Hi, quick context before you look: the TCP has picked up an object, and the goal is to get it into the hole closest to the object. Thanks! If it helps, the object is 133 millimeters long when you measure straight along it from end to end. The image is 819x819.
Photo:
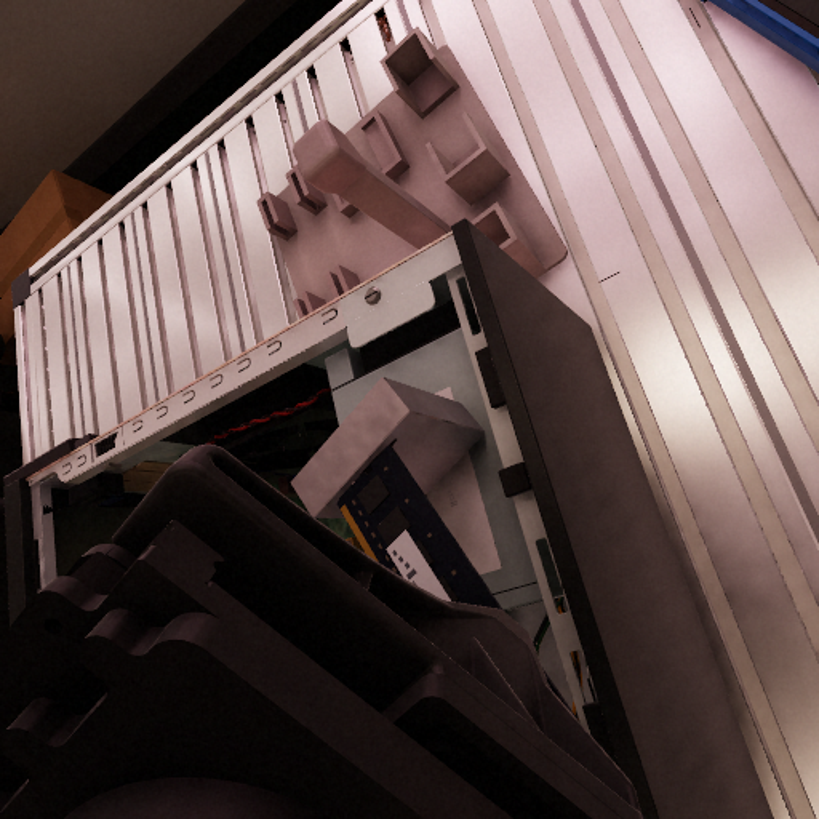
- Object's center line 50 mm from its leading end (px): (436, 591)
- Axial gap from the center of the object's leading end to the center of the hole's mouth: 1 mm
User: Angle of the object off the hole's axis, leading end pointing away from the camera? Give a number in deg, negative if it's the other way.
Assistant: 3
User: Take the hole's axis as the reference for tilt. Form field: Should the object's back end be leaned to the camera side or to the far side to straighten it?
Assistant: The back end should be leaned 3° to the far side.
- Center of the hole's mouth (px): (368, 469)
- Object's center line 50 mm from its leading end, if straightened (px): (444, 589)
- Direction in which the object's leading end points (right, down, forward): [-0.50, -0.68, 0.53]
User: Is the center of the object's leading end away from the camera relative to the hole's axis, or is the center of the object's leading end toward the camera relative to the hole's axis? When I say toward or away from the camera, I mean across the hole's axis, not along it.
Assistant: Toward
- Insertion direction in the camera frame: [-0.55, -0.69, 0.48]
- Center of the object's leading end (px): (363, 474)
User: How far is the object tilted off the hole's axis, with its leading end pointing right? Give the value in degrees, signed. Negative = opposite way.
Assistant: 3
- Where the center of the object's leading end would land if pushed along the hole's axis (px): (361, 471)
